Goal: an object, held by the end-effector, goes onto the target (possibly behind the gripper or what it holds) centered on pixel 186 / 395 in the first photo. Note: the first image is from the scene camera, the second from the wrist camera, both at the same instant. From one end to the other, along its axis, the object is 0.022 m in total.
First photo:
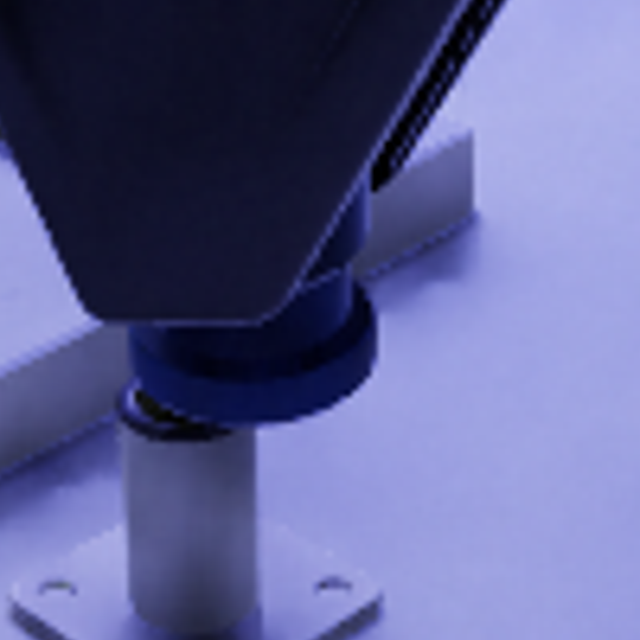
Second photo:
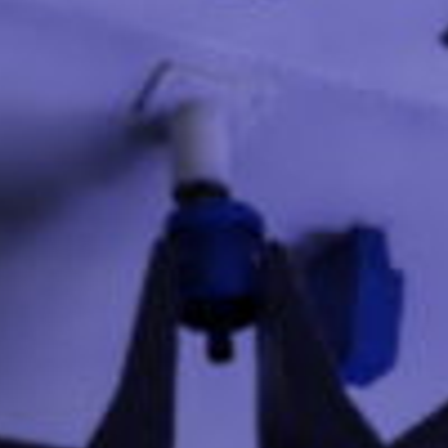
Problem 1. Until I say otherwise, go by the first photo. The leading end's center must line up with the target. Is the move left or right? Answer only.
left
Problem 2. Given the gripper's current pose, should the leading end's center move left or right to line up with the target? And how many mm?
left, 4 mm
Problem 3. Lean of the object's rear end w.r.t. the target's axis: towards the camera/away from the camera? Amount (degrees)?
towards, 1°
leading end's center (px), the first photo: (254, 360)
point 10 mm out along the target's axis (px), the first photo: (179, 251)
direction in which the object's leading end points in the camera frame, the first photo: [0.07, 0.91, 0.42]
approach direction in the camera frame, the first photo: [0.06, 0.91, 0.41]
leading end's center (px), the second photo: (213, 223)
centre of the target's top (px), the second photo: (200, 197)
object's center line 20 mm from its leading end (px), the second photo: (217, 346)
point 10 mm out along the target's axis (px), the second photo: (203, 256)
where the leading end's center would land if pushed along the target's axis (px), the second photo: (213, 211)
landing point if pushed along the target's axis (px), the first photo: (254, 391)
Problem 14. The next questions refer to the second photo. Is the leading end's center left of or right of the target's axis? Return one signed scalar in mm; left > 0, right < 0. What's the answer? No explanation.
-2
